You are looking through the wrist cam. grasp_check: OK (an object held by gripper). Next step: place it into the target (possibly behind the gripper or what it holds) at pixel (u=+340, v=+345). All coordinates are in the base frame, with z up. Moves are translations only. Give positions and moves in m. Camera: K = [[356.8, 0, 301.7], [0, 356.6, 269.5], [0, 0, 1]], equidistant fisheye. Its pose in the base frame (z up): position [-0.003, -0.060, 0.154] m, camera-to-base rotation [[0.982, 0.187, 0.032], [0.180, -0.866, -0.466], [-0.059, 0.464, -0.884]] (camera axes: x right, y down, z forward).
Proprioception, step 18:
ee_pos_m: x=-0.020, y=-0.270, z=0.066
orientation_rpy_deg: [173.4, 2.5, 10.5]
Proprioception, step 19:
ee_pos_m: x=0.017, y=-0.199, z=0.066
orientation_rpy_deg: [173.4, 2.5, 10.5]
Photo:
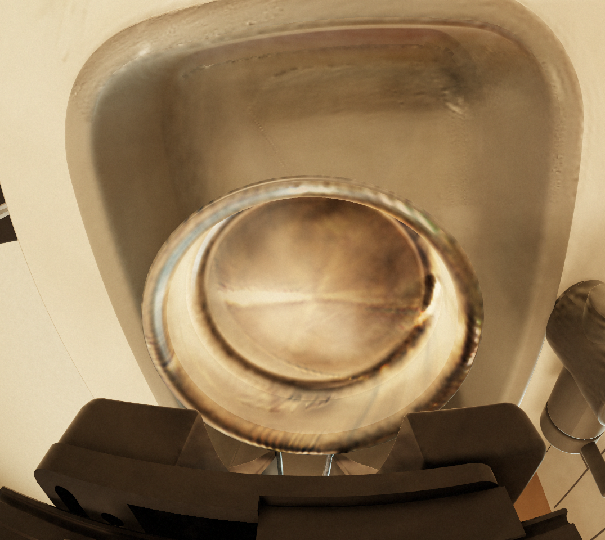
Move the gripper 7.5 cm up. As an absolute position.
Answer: x=0.017, y=-0.199, z=0.141
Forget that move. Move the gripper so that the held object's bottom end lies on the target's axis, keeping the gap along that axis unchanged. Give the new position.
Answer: x=0.031, y=-0.218, z=0.066
